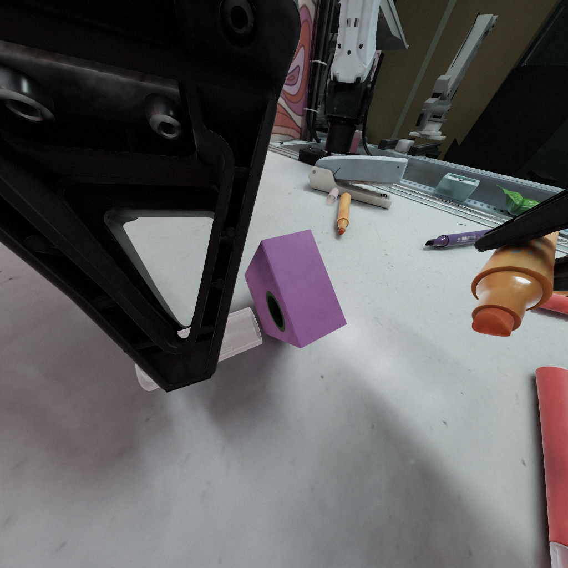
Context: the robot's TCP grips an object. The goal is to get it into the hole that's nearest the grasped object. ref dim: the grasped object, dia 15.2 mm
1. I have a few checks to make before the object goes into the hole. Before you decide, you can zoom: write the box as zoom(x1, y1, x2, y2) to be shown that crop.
zoom(210, 270, 340, 400)
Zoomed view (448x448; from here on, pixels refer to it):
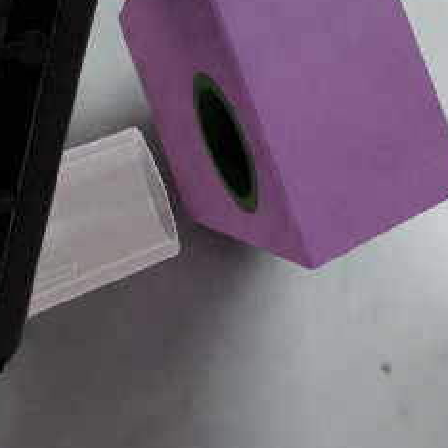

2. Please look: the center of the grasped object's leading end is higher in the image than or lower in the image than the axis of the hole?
Lower

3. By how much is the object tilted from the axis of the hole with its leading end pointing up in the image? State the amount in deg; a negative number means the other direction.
-1

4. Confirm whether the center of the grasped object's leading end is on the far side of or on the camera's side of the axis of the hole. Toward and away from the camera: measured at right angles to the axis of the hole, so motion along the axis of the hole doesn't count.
Camera's side

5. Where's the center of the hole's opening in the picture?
[223, 142]

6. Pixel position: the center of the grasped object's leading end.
[155, 189]

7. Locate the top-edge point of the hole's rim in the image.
[201, 87]

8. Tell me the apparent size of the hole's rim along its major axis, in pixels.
120 px

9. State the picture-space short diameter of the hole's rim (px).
32 px

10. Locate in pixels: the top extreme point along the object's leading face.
[134, 127]

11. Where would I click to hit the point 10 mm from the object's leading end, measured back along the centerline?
[68, 223]

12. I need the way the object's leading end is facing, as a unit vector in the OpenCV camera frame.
[0.89, -0.28, 0.35]

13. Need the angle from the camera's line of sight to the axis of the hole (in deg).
74°

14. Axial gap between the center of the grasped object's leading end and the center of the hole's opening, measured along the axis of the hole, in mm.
12.0 mm

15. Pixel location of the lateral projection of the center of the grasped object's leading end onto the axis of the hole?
[140, 176]

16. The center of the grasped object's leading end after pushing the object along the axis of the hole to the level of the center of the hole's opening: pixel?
[246, 151]
